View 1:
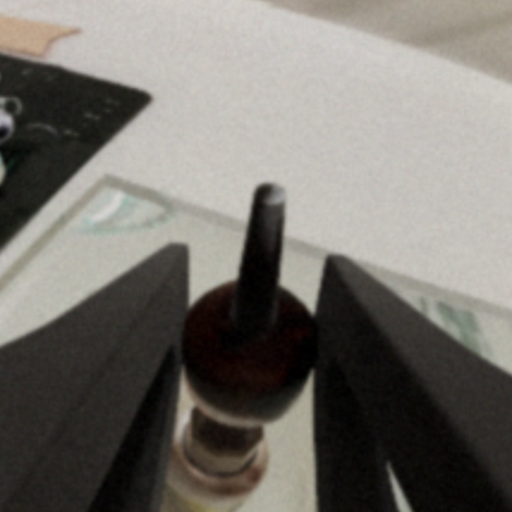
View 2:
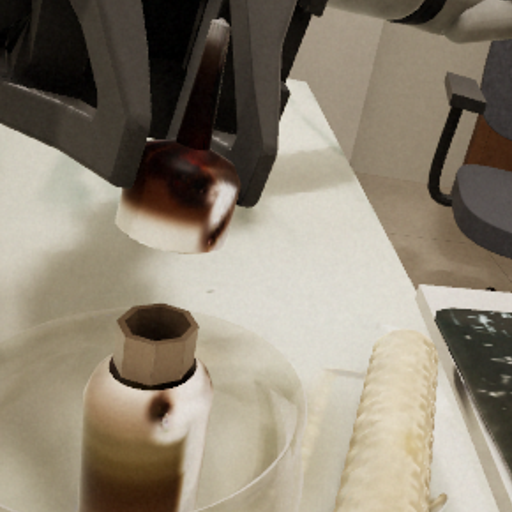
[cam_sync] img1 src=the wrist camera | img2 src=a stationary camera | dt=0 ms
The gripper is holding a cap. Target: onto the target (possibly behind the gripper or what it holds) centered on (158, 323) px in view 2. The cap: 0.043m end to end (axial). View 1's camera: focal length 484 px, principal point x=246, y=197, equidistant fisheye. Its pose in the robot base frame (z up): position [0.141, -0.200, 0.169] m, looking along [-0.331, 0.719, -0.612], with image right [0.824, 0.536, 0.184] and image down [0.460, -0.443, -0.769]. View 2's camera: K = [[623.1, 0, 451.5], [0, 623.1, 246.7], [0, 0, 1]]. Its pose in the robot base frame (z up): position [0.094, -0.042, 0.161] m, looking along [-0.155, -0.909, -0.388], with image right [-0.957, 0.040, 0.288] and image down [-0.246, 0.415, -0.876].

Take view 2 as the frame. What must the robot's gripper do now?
Tilt the cap's rear end 5° to the left and 7° toward the viewer, pivoting on its bottom. Then push it straight on.
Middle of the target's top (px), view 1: x=227, y=423
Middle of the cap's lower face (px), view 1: x=244, y=374
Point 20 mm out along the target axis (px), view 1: x=245, y=377
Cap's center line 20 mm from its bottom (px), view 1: x=253, y=312
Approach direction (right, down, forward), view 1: [-0.18, 0.77, 0.61]
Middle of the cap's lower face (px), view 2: x=171, y=236
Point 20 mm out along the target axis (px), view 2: x=169, y=240
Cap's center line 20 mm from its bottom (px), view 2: x=194, y=140
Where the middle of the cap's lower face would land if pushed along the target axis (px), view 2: x=160, y=322
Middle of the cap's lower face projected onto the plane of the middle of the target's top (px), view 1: x=225, y=424
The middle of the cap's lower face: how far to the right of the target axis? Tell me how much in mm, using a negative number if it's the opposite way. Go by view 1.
-0.3
